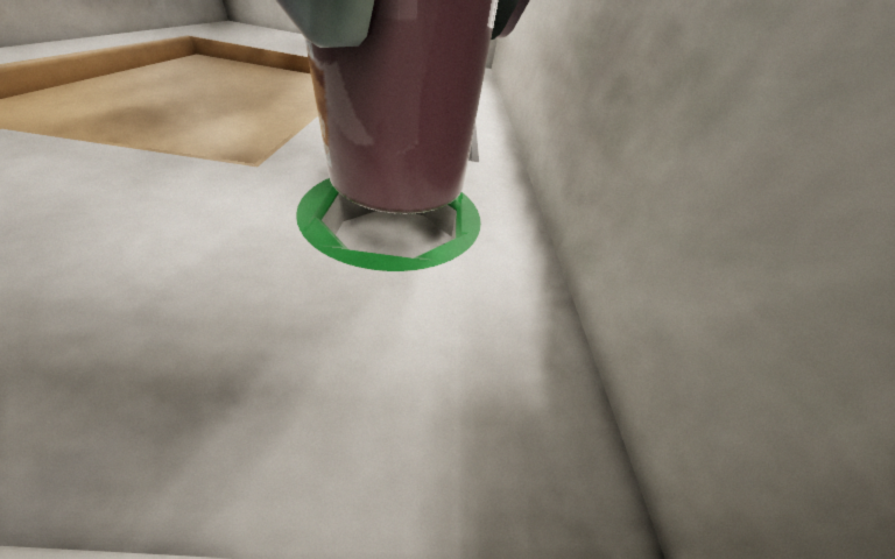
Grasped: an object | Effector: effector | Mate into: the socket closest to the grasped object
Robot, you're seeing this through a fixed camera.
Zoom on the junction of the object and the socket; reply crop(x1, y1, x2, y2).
crop(200, 0, 600, 400)
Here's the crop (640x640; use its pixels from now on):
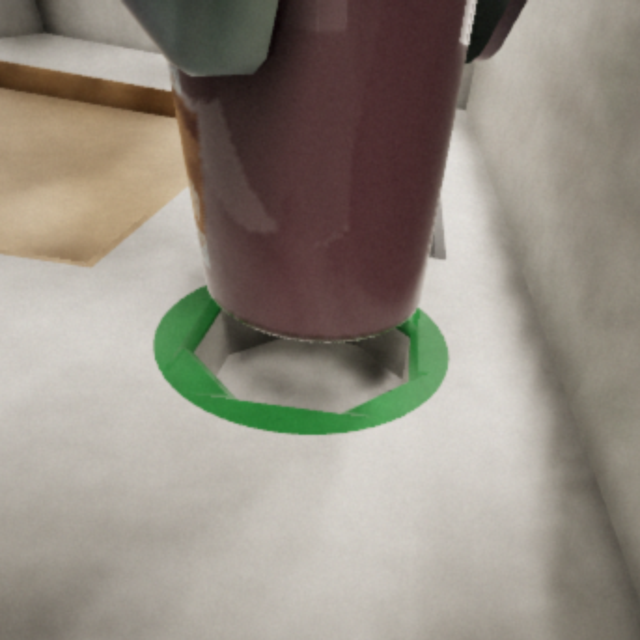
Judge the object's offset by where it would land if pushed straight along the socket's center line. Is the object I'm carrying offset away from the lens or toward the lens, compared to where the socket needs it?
It's offset away from the lens.
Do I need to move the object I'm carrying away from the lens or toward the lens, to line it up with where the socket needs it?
I need to move it toward the lens.
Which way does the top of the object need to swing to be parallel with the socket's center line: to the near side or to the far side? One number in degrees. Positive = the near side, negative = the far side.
0
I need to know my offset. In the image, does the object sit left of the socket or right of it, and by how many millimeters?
Right of it, 1.0 mm
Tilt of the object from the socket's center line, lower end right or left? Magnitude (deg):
0°
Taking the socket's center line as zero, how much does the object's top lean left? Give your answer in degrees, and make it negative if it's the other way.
0
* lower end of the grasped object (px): (318, 289)
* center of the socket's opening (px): (310, 335)
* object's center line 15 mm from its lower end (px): (319, 175)
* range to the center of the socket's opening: 7.3 cm
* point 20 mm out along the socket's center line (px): (311, 195)
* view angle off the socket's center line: 57°
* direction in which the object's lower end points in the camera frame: [-0.13, 0.69, 0.71]
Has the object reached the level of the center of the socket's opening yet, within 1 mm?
no
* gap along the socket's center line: 6.9 mm
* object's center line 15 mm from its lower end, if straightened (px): (320, 175)
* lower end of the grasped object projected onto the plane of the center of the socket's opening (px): (317, 330)
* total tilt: 0°
